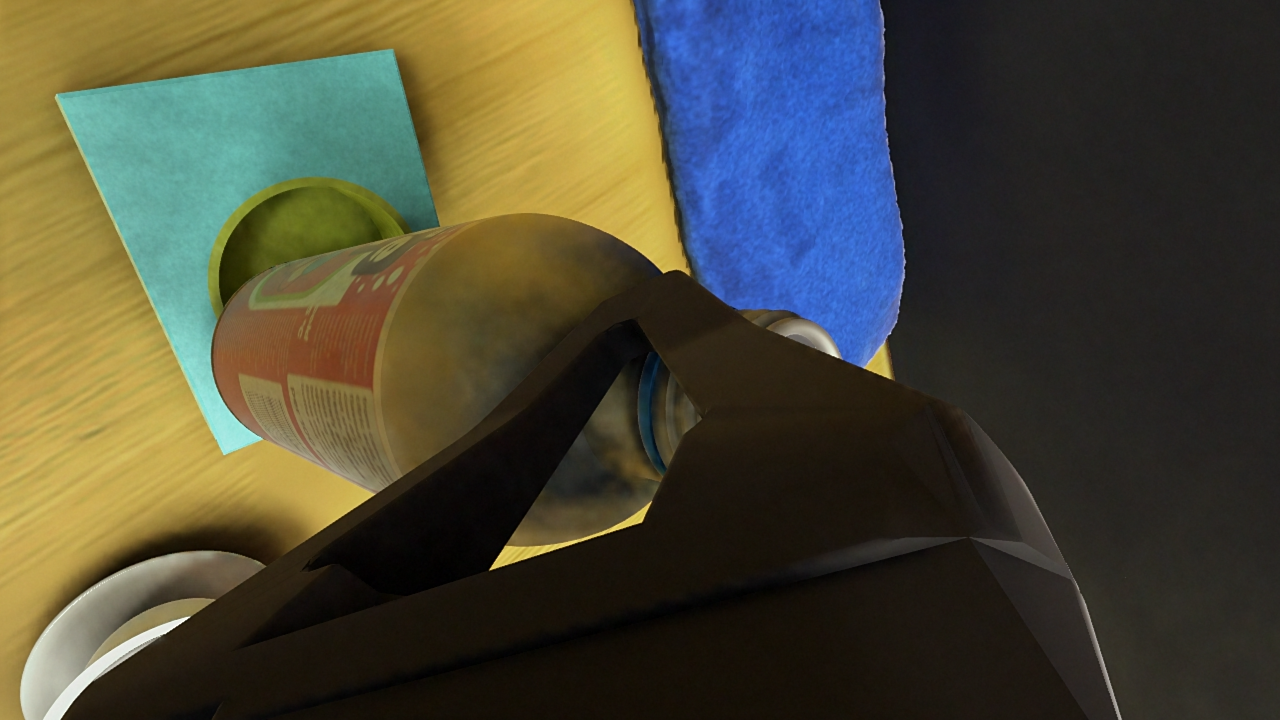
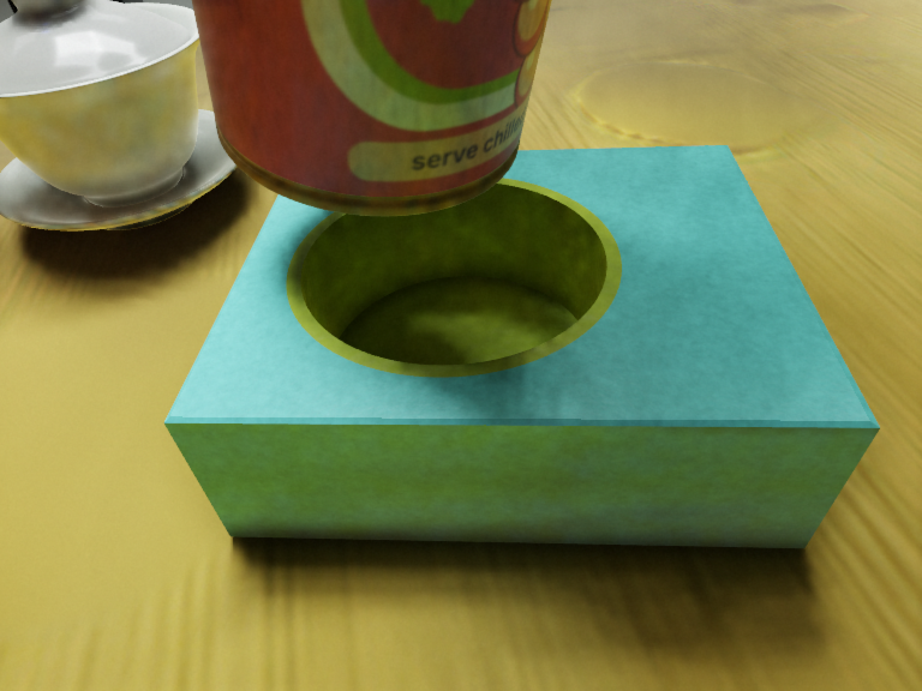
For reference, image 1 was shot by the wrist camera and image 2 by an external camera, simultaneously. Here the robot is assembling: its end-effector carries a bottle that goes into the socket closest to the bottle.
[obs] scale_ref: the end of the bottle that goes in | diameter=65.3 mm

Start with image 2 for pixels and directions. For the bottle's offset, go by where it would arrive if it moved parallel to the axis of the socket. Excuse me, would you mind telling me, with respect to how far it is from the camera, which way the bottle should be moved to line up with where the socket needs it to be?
Nearer the camera
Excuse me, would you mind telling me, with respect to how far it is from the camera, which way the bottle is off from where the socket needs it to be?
Too far from the camera
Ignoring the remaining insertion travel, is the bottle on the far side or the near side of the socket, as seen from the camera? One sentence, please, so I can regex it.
It is on the far side.
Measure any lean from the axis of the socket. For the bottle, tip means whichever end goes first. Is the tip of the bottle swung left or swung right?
It's swung left.
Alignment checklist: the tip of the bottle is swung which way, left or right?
left
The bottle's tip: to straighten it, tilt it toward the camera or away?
Toward, by 7.7°.
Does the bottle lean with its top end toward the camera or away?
toward
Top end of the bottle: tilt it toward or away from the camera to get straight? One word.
away
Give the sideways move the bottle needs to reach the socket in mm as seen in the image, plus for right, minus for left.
+14 mm
